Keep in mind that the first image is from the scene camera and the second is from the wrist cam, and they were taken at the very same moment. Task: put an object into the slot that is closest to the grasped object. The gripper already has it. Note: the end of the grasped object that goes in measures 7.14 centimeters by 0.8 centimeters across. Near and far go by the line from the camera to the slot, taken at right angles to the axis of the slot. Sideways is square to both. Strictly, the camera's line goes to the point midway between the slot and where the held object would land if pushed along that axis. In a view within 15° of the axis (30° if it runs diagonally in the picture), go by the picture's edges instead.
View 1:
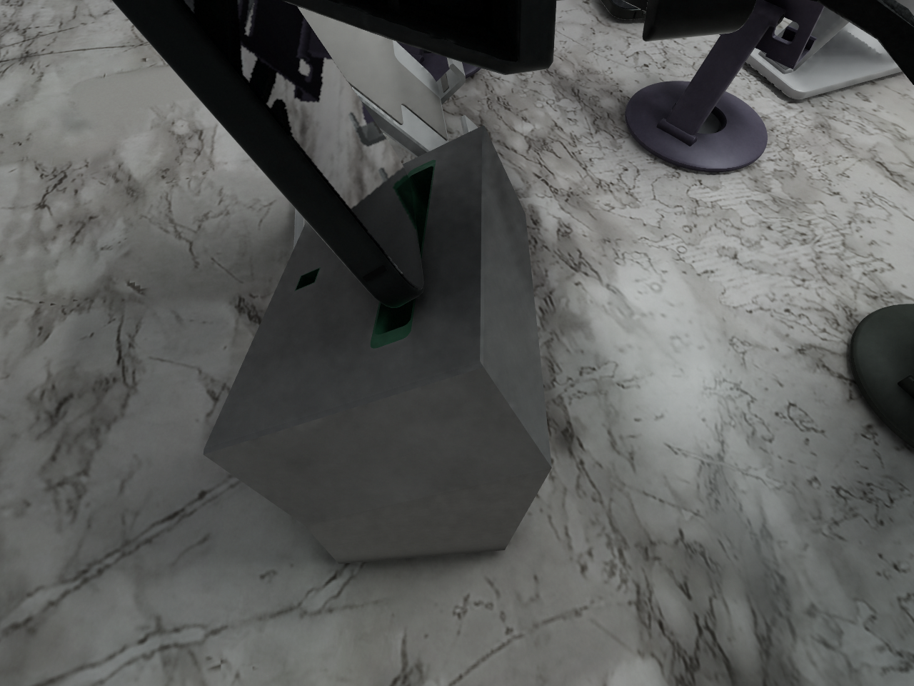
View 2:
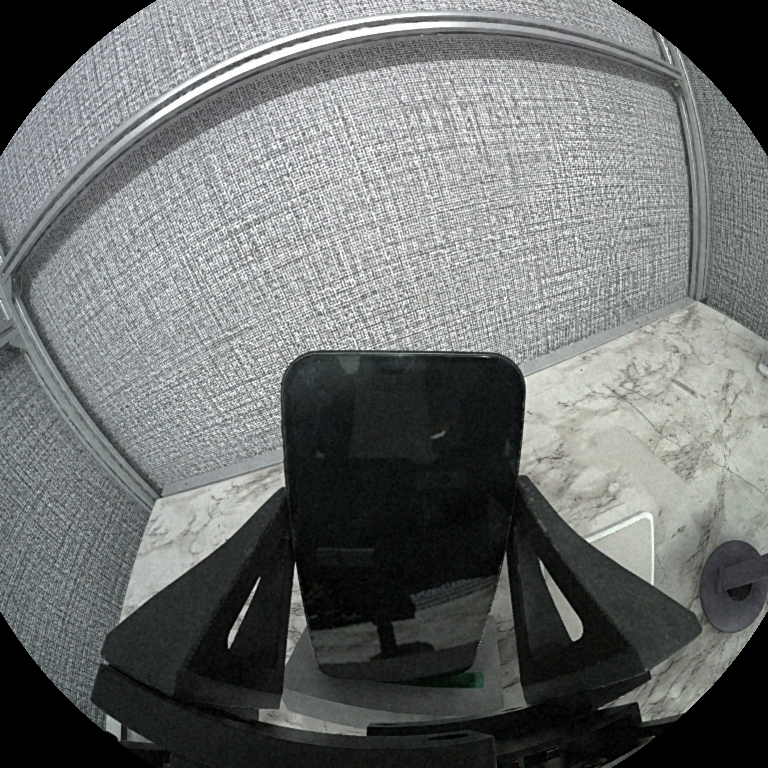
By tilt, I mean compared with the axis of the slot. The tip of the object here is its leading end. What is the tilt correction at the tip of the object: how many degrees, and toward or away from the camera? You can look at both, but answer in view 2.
3° away from the camera

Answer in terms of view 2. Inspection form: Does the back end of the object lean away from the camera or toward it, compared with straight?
The back end leans 3° away from the camera.

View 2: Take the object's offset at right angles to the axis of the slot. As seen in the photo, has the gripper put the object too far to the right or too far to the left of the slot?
It has put it too far to the left.

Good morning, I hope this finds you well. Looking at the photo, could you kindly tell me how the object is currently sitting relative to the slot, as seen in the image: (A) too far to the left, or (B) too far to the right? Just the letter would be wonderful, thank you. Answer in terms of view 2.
A

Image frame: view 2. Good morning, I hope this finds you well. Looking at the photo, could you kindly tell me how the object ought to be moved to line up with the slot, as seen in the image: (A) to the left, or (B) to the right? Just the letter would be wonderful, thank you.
B

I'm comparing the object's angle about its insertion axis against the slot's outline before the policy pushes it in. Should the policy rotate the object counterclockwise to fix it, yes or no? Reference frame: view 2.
No.

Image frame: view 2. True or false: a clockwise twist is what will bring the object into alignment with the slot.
True

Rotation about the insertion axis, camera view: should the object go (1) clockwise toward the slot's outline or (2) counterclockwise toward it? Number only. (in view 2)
1
